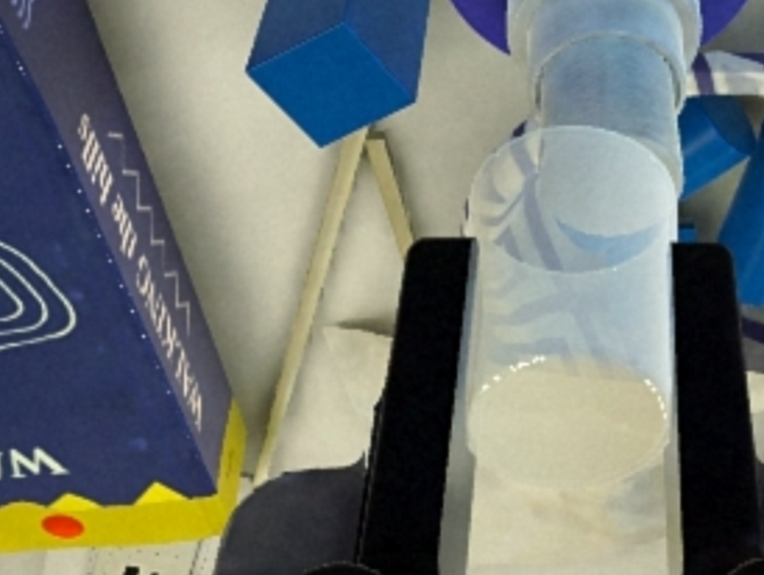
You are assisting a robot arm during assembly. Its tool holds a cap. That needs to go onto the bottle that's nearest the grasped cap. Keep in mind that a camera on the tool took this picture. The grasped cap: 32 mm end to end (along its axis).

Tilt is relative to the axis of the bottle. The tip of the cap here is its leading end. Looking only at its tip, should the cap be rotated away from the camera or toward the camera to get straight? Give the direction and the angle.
Toward the camera, 1.6°
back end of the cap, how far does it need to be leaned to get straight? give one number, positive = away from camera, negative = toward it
+1.6°
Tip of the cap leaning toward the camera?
No
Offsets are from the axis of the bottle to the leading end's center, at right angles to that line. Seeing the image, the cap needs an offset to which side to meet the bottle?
The right
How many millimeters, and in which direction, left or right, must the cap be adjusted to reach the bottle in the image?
5 mm, right
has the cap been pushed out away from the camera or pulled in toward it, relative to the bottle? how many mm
pushed out away from the camera, 1 mm
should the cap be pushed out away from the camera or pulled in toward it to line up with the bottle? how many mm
pulled in toward the camera, 1 mm
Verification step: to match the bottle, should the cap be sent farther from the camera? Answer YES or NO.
NO
